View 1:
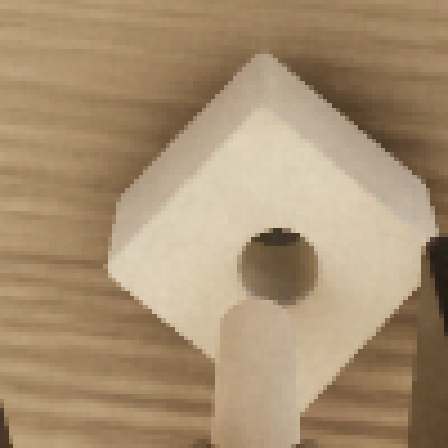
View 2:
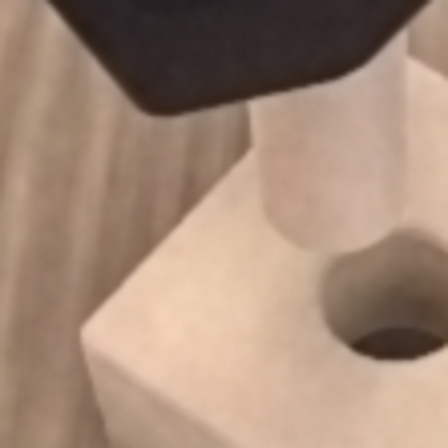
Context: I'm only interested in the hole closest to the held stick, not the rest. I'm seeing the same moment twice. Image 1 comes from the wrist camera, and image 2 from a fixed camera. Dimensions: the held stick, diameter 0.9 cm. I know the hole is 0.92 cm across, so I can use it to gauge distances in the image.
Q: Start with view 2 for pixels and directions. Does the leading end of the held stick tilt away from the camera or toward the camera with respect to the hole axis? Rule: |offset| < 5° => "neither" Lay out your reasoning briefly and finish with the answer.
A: Leading end at [334, 194]
10 mm back along its center line: [327, 98]
If it were straight, that would be at [326, 99]
The difference has a component of 1.3 px away from the camera
At about 14.23 px/mm, that's 1.3 / 14.23 = 0.1 mm
Its tail end leans asin(0.1 / 10) = 1° that way, so its leading end points toward the camera
Answer: neither
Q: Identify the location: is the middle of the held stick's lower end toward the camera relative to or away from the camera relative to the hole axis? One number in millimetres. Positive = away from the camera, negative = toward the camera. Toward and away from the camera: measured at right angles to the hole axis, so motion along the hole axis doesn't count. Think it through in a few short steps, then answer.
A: View 2: leading end at [334, 194], hole at [395, 290]
View 1: leading end at [257, 332], hole at [279, 269]
Let g be the gap along the axis, d the offset away from view 2's camera, and s the offset to the right in view 2
s ≈ -3.3 mm
In view 2 it looks 6.0 mm out along the axis: 0.51 g + 0.86 d + 0.02 s = 6.0
In view 1 it looks -2.7 mm across the axis (right is positive): -1.0 d + 0.03 s = -2.7
Solving: g = 7.5 mm, d = 2.6 mm
Answer: 2.6
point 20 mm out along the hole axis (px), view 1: [282, 375]
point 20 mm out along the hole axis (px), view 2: [386, 108]
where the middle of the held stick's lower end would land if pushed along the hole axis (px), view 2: [340, 258]
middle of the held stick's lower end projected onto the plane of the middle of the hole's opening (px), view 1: [257, 294]
